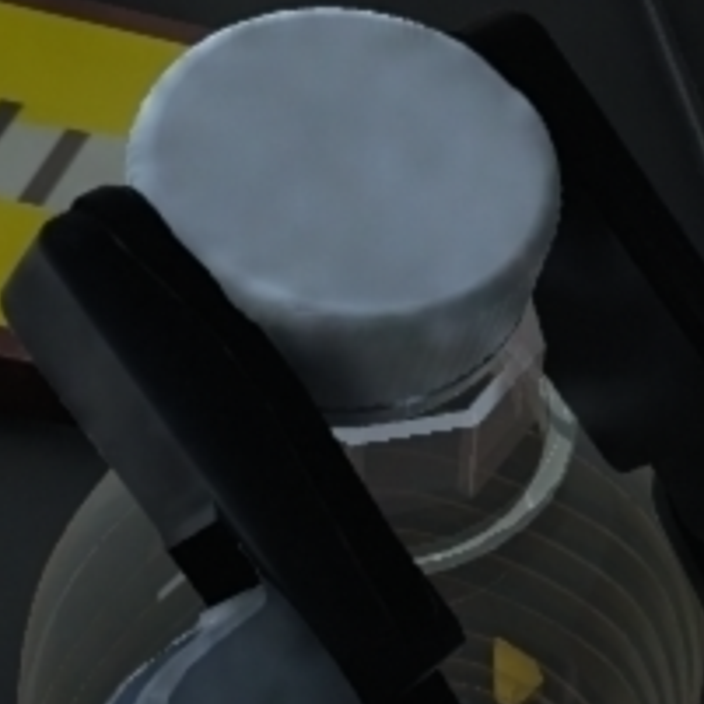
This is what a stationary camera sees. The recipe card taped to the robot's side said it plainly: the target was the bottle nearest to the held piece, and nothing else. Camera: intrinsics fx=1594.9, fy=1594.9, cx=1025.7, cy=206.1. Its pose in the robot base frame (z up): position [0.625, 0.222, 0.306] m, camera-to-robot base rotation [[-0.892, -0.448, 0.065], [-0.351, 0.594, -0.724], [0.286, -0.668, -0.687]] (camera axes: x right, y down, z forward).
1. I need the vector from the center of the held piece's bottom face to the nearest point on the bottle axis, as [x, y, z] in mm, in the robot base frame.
[-4.7, -0.4, 0.0]

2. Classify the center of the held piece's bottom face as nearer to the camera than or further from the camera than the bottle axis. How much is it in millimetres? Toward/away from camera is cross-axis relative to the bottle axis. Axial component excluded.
2.5 mm further

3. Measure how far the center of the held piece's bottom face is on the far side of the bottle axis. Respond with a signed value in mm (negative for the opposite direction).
+2.5

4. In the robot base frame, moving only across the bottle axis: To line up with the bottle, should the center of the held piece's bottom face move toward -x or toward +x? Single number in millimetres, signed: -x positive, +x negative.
+4.7

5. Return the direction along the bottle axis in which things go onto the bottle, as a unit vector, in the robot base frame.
[0.00, 0.00, -1.00]

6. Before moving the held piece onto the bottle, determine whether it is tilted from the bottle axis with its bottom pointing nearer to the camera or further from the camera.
further
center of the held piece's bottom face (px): (336, 261)
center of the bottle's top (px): (392, 322)
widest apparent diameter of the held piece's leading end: 408 px
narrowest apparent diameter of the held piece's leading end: 319 px
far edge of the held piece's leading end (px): (341, 111)
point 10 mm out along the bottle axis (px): (394, 238)
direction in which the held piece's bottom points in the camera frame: [-0.43, 0.55, 0.72]
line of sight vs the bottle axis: 38 deg
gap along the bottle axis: 4.5 mm
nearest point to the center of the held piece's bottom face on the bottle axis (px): (393, 285)
